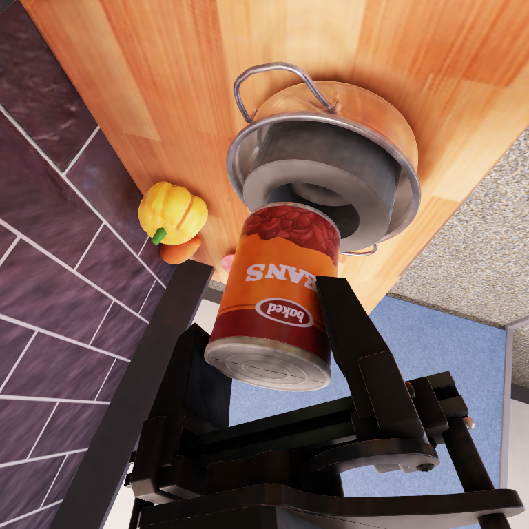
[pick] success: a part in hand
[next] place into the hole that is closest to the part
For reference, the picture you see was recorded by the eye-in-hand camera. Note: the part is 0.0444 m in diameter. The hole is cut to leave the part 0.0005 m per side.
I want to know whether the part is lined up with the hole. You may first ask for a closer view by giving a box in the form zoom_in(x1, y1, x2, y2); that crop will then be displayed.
zoom_in(140, 50, 460, 370)
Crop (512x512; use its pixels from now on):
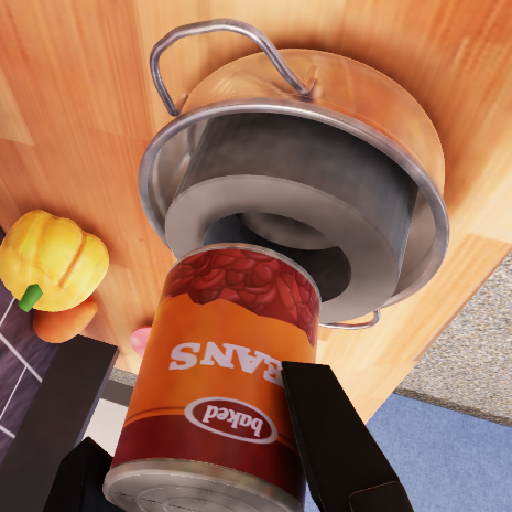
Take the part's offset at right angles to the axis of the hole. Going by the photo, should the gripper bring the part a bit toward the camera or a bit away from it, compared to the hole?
A bit away from the camera, 3 mm.
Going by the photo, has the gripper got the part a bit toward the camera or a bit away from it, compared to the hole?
A bit toward the camera, 3 mm.
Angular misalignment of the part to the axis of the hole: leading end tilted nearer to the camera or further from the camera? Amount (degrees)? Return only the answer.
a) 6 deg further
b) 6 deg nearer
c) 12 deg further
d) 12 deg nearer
c
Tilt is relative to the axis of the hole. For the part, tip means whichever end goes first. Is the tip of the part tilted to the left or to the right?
The tip is tilted to the left.
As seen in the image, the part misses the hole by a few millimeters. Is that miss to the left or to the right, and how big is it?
To the left, 6 mm
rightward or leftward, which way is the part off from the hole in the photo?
leftward
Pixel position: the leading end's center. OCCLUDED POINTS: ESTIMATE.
[241, 299]
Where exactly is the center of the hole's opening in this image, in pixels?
[274, 263]
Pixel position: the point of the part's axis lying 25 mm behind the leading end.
[227, 373]
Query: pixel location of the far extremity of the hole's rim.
[261, 298]
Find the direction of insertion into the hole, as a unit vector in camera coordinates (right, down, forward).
[0.32, -0.87, 0.38]
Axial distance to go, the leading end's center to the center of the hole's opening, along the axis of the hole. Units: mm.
17 mm
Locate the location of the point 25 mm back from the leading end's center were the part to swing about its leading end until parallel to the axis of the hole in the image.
[213, 378]
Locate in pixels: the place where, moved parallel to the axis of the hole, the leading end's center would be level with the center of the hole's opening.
[258, 251]
